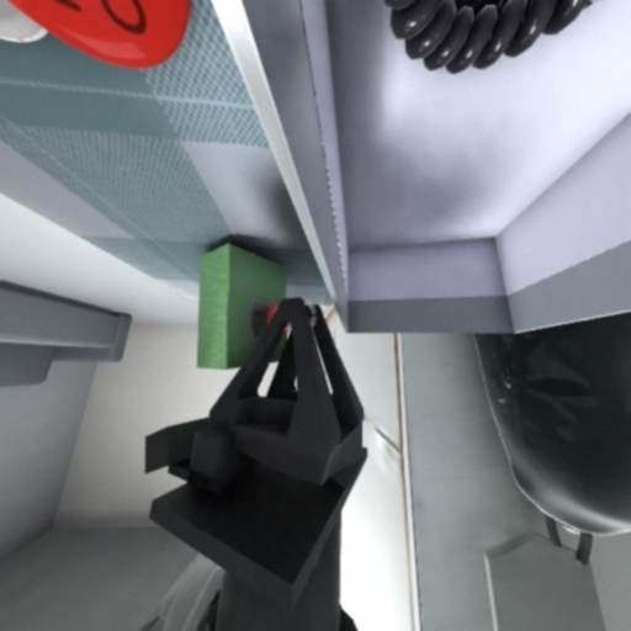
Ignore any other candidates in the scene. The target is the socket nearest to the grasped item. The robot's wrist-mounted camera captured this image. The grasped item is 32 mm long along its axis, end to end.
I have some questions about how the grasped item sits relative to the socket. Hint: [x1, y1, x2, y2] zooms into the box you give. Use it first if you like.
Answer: [200, 260, 340, 400]
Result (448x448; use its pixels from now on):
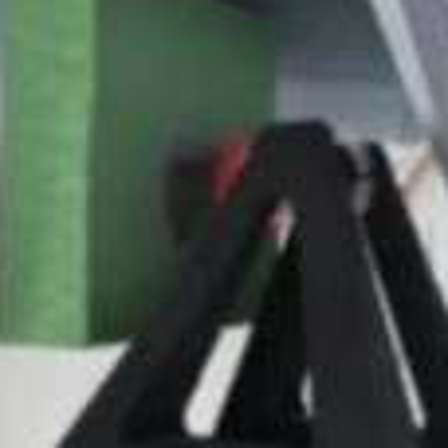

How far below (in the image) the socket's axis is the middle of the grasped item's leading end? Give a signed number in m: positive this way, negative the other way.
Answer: 0.0002

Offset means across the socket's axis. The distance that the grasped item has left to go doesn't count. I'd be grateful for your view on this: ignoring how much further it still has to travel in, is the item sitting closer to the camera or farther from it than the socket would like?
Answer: closer

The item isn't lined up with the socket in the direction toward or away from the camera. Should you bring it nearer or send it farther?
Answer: Farther

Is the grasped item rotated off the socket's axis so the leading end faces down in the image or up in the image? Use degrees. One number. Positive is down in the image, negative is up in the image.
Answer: 0.1

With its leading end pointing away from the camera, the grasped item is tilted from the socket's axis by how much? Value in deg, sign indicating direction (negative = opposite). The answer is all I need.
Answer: 0.3

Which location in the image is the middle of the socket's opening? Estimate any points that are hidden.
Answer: x=206, y=193

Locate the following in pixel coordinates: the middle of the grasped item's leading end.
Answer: x=246, y=189

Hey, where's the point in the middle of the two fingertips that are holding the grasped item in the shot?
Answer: x=326, y=135

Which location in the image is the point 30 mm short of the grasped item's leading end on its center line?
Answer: x=359, y=175

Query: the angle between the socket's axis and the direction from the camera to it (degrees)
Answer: 42.8°

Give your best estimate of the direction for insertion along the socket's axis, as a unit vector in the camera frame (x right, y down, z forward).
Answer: [-0.84, 0.10, 0.54]

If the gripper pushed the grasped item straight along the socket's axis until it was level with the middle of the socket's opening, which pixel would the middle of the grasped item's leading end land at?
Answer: x=186, y=197

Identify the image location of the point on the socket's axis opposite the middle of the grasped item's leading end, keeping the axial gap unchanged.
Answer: x=265, y=186

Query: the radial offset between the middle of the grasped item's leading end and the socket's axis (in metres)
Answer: 0.0062 m

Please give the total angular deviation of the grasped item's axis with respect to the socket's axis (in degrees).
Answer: 0.3°
